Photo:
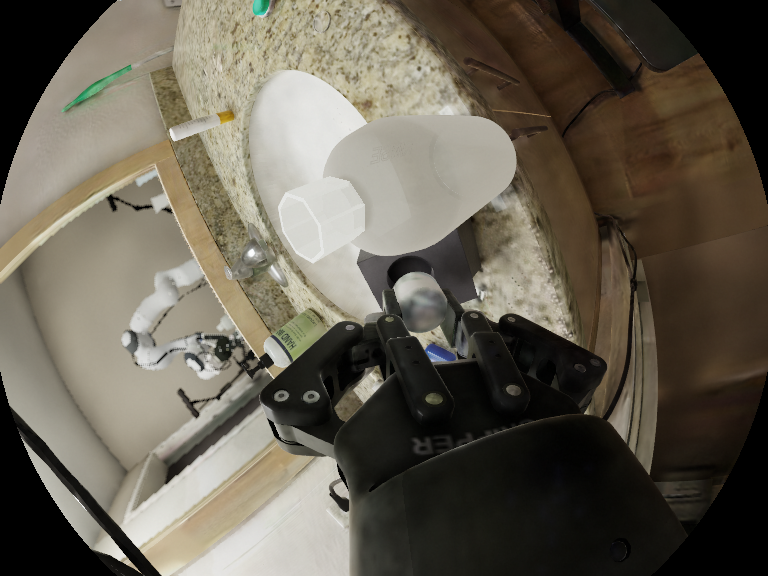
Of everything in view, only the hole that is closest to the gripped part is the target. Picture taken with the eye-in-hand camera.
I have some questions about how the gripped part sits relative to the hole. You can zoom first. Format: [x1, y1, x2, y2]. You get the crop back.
[340, 200, 460, 320]
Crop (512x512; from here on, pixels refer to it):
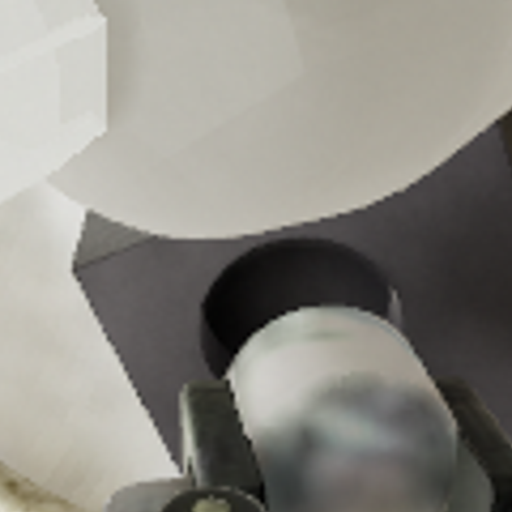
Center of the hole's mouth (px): (300, 330)

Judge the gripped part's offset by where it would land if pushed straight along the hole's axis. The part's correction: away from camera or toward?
Toward the camera.

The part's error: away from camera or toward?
Away from the camera.

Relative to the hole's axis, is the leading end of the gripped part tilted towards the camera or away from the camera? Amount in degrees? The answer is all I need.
Away, 4.2 degrees
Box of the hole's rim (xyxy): [198, 237, 401, 416]
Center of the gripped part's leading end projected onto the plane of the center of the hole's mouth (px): (314, 335)
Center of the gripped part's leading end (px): (323, 402)
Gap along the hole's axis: 20 mm

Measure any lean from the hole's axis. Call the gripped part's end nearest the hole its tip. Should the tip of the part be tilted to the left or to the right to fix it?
The tip should be tilted to the right.

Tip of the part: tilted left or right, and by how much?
Left by 7.1°
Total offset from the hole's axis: 2 mm
